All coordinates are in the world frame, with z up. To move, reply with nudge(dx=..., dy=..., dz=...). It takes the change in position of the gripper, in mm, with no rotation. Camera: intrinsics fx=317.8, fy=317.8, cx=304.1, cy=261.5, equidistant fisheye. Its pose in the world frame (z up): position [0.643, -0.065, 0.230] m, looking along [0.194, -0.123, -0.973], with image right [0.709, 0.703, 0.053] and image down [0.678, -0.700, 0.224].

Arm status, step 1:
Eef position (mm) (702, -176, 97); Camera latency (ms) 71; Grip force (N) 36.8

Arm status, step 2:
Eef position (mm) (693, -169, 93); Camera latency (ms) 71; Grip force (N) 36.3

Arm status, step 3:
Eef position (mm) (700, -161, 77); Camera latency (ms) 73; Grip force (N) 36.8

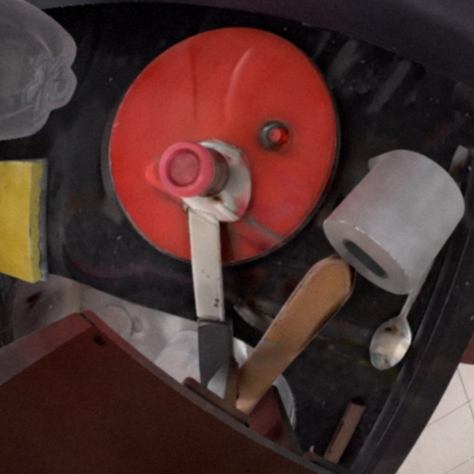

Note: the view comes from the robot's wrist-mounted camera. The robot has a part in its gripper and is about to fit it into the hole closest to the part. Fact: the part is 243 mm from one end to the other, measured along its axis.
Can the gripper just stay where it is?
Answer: nudge(dx=0, dy=0, dz=0)

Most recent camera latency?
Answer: 73 ms
